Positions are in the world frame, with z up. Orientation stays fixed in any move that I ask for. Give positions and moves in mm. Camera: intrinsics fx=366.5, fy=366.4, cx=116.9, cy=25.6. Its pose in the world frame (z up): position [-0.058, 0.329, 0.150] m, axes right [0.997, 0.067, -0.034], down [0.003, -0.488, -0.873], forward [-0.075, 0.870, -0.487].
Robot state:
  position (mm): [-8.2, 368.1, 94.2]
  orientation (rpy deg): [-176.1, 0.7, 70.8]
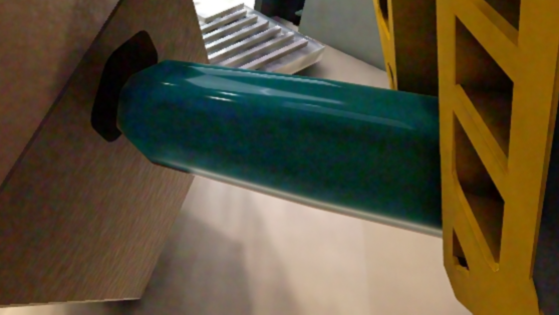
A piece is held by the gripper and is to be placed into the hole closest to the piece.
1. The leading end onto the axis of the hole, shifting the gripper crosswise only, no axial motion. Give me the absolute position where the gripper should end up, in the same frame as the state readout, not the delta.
[-6.2, 371.3, 95.6]
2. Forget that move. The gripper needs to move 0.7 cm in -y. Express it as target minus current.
[0.0, -7.0, 0.0]
